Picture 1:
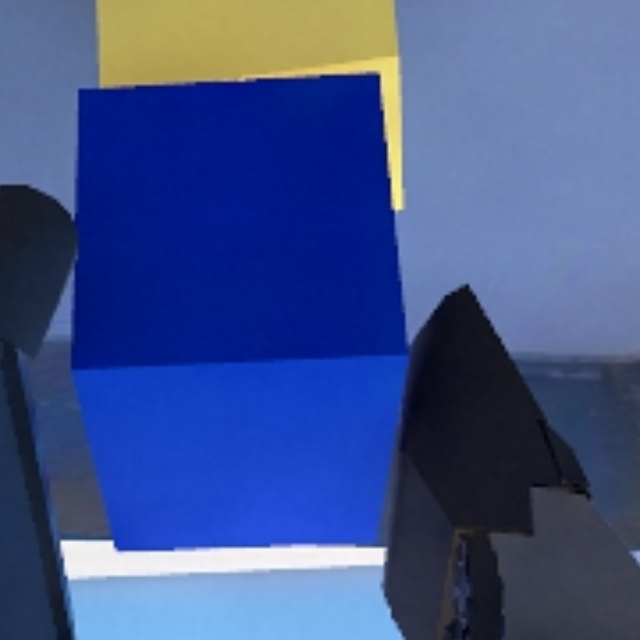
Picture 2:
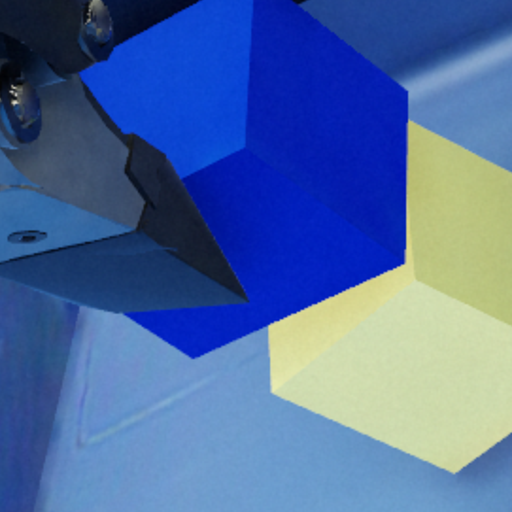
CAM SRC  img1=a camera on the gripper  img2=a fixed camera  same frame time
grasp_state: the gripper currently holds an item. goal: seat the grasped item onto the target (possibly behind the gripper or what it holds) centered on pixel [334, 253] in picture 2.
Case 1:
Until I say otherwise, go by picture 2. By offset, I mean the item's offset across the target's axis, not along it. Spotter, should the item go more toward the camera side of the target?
Yes
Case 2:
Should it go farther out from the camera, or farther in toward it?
Farther in toward the camera, 3.8 mm.
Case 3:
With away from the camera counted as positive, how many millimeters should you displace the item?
-3.8 mm
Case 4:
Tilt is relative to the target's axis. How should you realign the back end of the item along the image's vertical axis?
Tilt it down
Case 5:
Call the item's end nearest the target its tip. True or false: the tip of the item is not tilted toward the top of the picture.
True
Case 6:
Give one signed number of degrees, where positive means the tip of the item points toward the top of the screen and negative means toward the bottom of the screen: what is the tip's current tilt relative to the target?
-7
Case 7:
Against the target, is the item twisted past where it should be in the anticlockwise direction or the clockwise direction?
clockwise
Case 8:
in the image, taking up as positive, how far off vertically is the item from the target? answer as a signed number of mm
+1.2 mm
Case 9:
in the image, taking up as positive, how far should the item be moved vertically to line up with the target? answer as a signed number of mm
-1.2 mm
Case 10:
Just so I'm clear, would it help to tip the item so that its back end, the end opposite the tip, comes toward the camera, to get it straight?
No
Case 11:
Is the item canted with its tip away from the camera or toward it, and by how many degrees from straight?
Tip away from the camera, 7°
